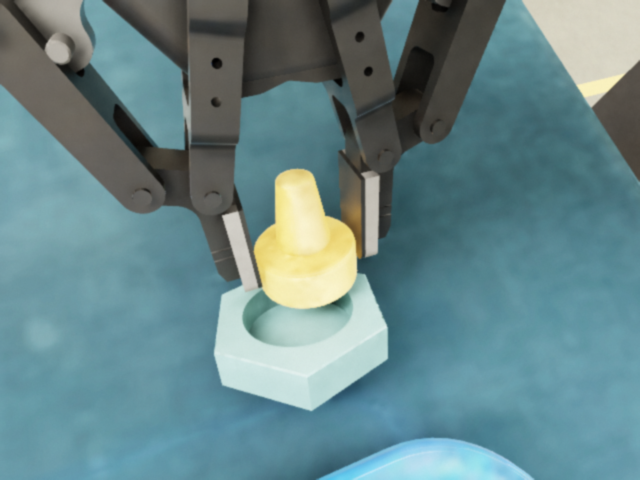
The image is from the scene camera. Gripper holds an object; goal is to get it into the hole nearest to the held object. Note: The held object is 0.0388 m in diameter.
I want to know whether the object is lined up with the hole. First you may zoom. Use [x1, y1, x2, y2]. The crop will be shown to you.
[160, 160, 420, 420]
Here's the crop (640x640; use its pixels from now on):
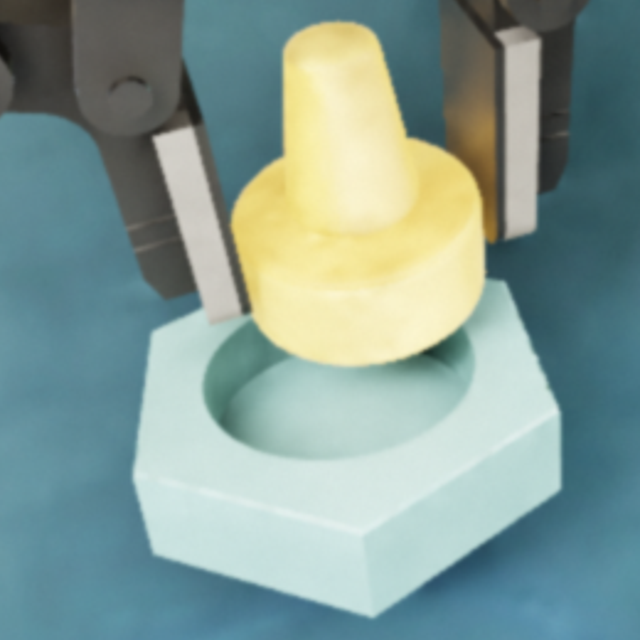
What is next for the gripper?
Tilt the object's tail end 9° away from the viewer, pivoting on its leading end. Shift the object 5.9 mm to the left and 14.0 mm toward the viewer. Then push it straight in.
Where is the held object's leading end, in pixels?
[366, 283]
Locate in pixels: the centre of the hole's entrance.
[339, 365]
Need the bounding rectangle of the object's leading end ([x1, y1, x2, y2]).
[249, 210, 484, 371]
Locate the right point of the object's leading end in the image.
[482, 265]
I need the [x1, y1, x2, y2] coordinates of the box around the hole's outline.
[203, 290, 474, 460]
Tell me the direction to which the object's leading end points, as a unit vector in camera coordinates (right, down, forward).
[0.10, 0.79, 0.60]
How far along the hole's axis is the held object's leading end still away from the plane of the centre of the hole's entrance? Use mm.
5.3 mm
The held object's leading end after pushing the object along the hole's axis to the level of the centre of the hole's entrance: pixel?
[369, 310]
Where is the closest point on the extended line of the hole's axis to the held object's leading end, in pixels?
[335, 337]
